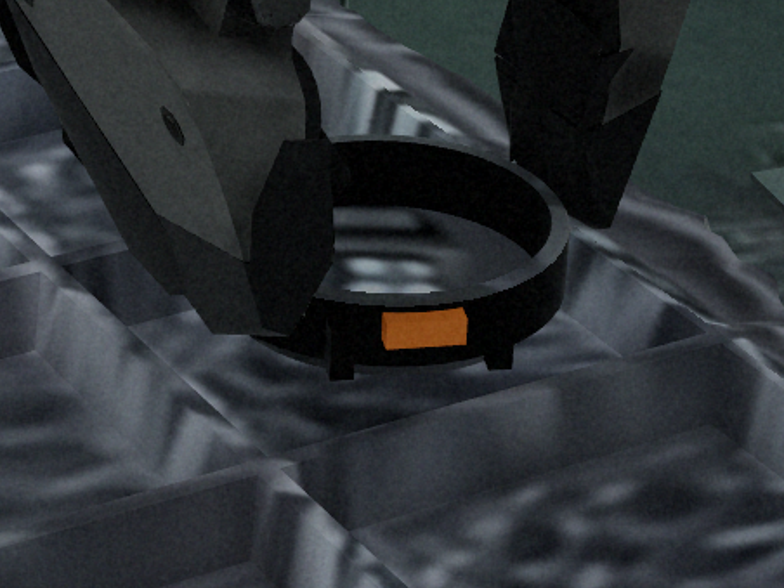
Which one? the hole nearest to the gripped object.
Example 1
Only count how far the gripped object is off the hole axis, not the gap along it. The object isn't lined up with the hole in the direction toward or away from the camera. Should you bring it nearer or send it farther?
Farther
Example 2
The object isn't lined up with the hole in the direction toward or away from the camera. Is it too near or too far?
Too near
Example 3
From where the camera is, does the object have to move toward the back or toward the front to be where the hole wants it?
back
